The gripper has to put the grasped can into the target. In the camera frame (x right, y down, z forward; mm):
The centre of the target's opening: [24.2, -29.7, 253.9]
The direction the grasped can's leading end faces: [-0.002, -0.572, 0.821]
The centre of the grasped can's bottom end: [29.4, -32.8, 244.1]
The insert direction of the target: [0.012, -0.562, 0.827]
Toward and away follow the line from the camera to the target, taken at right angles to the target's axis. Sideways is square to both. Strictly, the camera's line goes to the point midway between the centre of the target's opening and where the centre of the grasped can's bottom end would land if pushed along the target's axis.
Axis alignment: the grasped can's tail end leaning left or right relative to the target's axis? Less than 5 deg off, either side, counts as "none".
none
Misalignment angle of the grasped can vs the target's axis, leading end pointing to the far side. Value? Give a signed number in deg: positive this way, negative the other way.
-1
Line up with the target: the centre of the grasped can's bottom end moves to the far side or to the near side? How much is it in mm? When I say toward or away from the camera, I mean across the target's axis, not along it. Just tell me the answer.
6.7 mm to the far side
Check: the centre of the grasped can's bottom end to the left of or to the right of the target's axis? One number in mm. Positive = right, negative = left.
6.8
